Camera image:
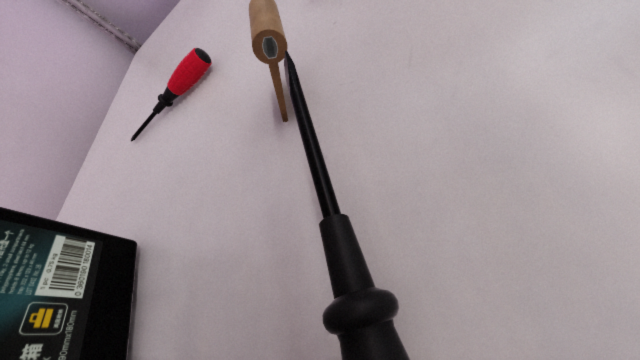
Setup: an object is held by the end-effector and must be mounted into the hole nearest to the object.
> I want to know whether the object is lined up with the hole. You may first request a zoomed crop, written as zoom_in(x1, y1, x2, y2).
zoom_in(210, 0, 370, 160)
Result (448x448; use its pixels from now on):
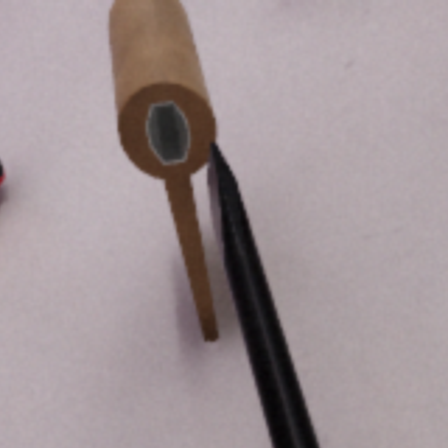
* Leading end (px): (211, 159)
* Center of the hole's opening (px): (168, 133)
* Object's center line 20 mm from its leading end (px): (240, 259)
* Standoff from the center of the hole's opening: 27.3 mm
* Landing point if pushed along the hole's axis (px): (190, 71)
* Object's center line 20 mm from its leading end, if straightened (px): (232, 244)

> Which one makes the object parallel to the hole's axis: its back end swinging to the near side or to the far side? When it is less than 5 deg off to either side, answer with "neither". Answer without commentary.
Near side

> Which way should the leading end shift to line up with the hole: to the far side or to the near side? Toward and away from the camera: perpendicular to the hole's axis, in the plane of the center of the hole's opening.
Far side

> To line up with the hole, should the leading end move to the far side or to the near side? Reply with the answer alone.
Far side

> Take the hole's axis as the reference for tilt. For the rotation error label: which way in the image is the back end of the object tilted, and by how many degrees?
Right, 2°

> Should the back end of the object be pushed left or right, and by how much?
Left, 2°

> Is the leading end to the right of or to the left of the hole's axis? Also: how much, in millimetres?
5.4 mm right

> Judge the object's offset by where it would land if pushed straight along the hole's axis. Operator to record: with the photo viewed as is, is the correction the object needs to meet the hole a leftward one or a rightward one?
Leftward

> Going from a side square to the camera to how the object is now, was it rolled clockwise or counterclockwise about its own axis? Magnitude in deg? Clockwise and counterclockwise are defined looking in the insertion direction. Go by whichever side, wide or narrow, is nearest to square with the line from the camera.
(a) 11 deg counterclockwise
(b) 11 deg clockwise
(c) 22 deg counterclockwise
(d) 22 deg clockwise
d
